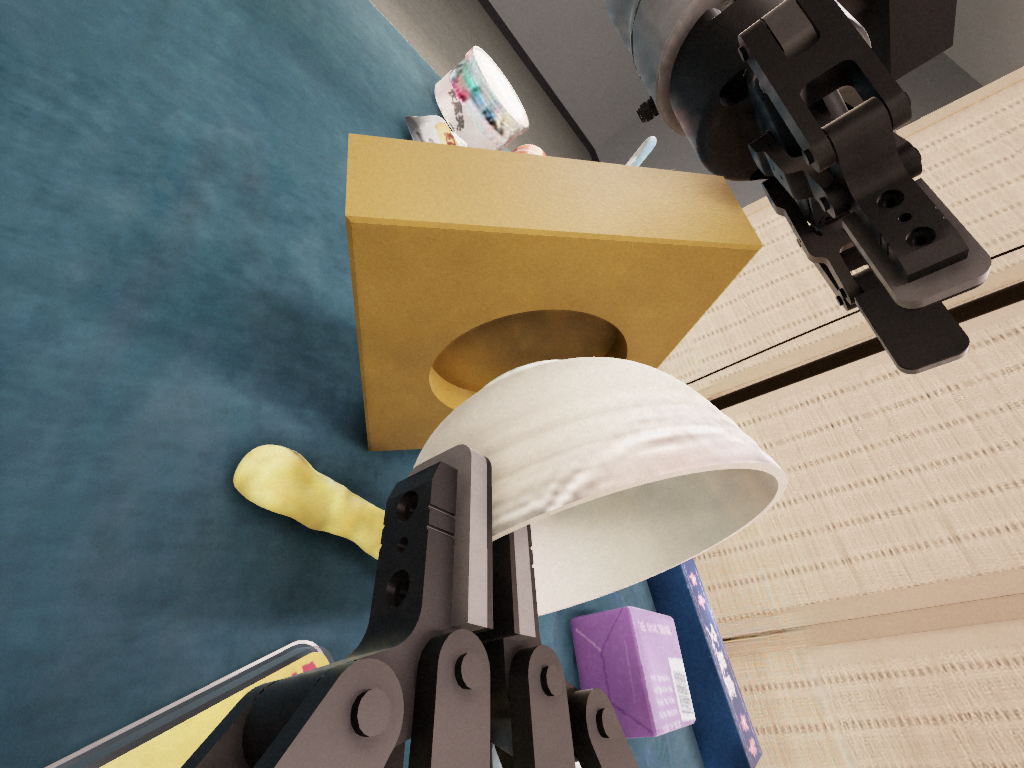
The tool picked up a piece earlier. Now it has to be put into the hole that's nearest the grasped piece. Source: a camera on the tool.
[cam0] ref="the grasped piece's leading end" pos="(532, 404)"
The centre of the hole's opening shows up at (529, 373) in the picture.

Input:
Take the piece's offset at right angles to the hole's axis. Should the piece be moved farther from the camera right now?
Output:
Yes

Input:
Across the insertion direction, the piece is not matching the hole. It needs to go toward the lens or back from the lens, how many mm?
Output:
Back from the lens, 18 mm.

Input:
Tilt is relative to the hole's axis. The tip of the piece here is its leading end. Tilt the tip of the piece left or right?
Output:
Right

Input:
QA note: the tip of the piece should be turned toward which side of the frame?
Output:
Right

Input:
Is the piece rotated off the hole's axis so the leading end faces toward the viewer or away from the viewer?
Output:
away
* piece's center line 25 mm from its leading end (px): (554, 463)
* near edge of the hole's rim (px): (518, 313)
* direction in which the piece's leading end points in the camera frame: [-0.28, -0.78, 0.57]
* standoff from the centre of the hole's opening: 24 mm
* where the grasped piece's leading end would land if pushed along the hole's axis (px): (521, 352)
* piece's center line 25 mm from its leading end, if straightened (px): (544, 468)
